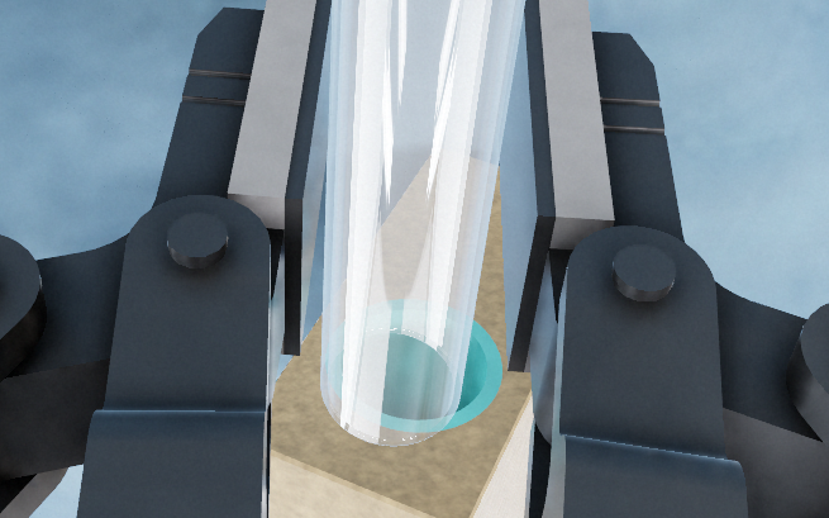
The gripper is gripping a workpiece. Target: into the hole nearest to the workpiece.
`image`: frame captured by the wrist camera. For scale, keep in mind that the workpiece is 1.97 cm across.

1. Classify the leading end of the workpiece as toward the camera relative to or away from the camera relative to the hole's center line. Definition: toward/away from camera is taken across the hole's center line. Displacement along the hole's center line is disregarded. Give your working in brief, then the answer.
Leading end at (390, 386), hole at (413, 362)
Gap along the axis ≈ 1.6 mm
Pushed straight in, it lands at (389, 393)
Its miss has a component of 33.6 px toward the camera
Scale that way ≈ 5.3 px/mm
Offset = 33.6 / 5.3 = 6.3 mm
So: Toward

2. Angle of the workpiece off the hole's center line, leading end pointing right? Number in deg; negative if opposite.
-1

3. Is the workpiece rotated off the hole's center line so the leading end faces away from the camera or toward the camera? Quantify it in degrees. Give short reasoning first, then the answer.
If it were straight, the workpiece would be seen about 41° from end-on
It's seen about 34° from end-on
Its tail end leans 41 - 34 = 7° toward the camera, so its leading end points away from the camera
So: Away, 7 degrees
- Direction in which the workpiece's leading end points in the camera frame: [-0.01, 0.69, 0.72]
